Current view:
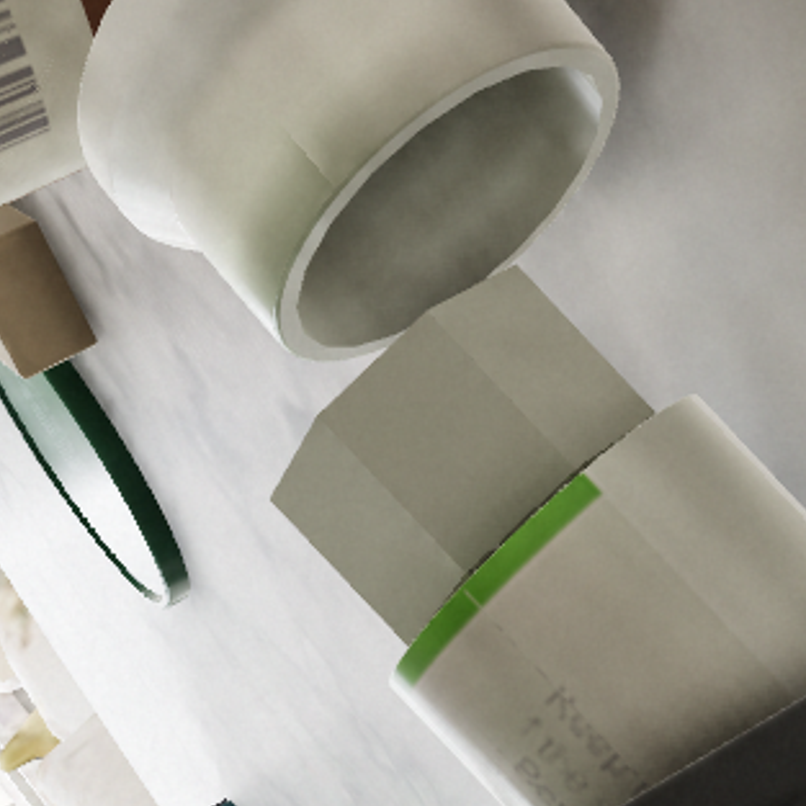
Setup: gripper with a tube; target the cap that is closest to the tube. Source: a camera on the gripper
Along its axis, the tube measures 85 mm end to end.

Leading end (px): [404, 393]
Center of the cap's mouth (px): [454, 215]
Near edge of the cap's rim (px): [406, 140]
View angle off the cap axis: 68°
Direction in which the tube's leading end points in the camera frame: [-0.68, -0.73, -0.01]
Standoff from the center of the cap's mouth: 6.4 mm
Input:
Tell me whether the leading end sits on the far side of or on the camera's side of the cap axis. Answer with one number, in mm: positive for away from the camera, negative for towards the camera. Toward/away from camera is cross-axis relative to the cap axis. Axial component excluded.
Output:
2.1
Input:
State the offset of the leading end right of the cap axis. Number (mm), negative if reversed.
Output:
-10.2
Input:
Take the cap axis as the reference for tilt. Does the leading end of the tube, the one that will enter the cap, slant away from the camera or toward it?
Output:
toward
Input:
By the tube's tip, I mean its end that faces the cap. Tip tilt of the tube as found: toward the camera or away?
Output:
As found, the tip is tilted 5° toward the camera.
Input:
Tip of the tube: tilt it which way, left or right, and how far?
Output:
4° to the right
